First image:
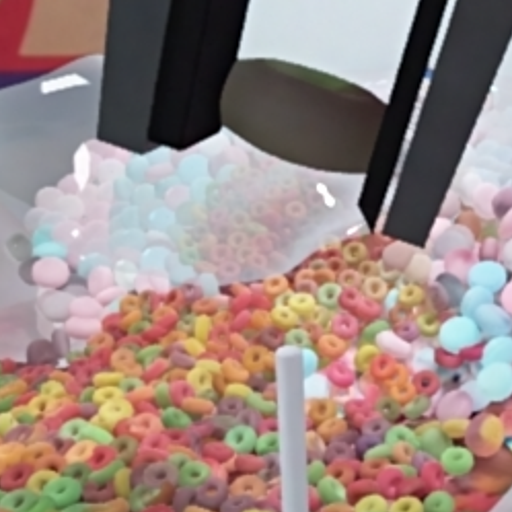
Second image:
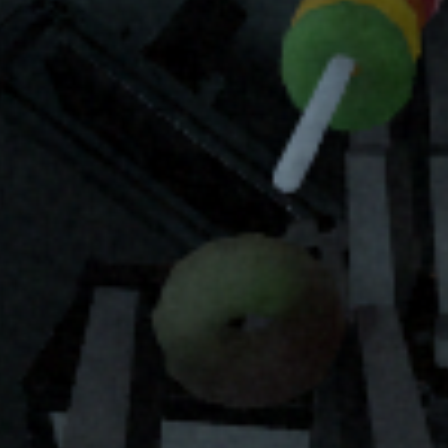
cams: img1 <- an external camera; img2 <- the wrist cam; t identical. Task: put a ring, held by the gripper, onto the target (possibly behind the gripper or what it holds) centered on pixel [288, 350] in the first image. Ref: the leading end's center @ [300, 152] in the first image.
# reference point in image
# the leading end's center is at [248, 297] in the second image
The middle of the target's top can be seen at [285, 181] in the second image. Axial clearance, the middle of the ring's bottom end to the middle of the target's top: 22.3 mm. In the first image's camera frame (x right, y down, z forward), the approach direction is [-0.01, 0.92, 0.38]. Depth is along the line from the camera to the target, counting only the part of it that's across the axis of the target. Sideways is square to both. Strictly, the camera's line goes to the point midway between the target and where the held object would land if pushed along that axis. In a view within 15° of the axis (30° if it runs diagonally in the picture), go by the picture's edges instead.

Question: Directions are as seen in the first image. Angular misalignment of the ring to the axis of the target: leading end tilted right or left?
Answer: Left
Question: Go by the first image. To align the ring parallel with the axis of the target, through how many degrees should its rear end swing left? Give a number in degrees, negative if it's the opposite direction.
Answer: 17
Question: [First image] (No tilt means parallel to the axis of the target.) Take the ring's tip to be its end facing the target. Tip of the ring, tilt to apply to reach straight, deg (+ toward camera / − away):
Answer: 5°
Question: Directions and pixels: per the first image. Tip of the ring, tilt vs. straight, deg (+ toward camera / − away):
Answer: -5°
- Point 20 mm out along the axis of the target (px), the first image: [279, 174]
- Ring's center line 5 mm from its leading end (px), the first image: [312, 104]
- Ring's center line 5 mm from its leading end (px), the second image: [249, 330]
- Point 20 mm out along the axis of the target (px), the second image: [233, 281]
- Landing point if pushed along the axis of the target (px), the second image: [304, 183]
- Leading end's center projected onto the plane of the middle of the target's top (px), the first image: [308, 349]
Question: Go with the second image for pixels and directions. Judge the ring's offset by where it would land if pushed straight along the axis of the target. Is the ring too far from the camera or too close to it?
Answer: Too close to the camera, by 0.9 mm.
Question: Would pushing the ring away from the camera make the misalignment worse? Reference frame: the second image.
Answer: No
